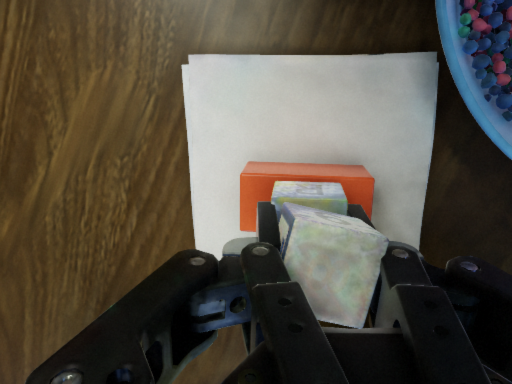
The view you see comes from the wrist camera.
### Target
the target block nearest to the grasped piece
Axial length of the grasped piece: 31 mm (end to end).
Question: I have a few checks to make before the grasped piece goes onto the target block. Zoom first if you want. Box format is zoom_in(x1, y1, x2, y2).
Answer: zoom_in(260, 160, 410, 310)
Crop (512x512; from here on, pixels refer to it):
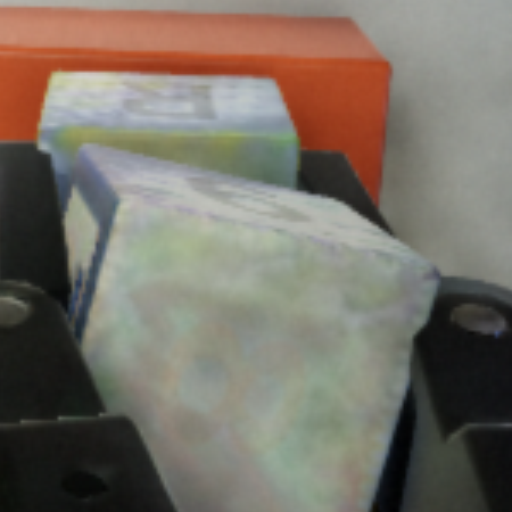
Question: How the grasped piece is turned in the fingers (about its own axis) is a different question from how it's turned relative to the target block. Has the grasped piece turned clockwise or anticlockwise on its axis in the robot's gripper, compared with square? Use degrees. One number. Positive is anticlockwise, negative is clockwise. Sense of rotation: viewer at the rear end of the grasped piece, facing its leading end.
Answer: -12
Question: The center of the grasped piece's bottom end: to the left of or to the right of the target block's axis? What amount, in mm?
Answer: right, 1.0 mm
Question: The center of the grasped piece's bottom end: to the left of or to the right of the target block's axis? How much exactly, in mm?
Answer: right, 1.0 mm
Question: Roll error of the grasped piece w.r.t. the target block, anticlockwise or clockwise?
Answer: clockwise
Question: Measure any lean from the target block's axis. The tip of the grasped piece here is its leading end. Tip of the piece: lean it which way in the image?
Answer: Right
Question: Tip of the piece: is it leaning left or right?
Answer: Left.
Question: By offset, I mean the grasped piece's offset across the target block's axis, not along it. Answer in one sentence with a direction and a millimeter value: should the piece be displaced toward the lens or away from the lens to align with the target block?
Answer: It should be displaced 1.8 mm toward the lens.
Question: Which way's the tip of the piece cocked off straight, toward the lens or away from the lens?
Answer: Away
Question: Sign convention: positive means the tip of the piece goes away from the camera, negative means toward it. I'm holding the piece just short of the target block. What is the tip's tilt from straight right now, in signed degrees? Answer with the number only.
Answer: 5
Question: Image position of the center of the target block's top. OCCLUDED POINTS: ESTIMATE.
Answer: [163, 255]
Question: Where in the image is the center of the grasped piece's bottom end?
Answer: [176, 299]
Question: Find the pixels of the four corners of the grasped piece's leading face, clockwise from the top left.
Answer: [80, 136], [343, 200], [269, 457], [10, 398]
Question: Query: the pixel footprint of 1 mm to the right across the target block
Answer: 8.8
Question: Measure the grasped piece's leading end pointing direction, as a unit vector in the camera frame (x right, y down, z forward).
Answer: [-0.04, -0.14, 0.99]
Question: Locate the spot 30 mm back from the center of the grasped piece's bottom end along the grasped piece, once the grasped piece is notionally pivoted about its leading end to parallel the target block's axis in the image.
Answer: [189, 427]
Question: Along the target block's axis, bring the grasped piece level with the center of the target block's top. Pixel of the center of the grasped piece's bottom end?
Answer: [173, 269]
